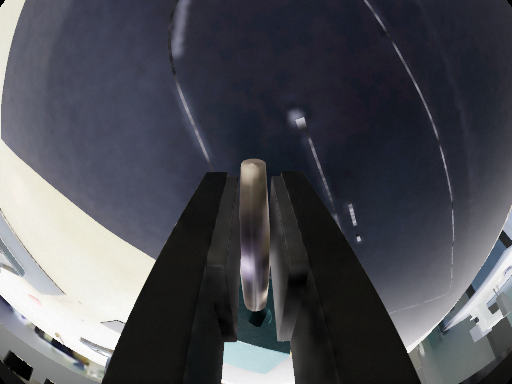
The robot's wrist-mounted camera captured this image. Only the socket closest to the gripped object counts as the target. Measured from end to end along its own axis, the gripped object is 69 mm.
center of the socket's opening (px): (259, 315)
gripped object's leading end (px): (255, 301)
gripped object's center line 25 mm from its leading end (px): (255, 270)
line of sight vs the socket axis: 26 degrees
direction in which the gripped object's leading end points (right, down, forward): [0.01, 0.85, 0.53]
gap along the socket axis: 11.3 mm
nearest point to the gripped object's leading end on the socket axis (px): (263, 305)
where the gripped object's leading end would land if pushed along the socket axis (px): (252, 311)
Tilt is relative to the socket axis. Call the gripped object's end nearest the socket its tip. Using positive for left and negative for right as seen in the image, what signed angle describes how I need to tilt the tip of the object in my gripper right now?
9°
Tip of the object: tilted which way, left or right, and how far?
9° to the right
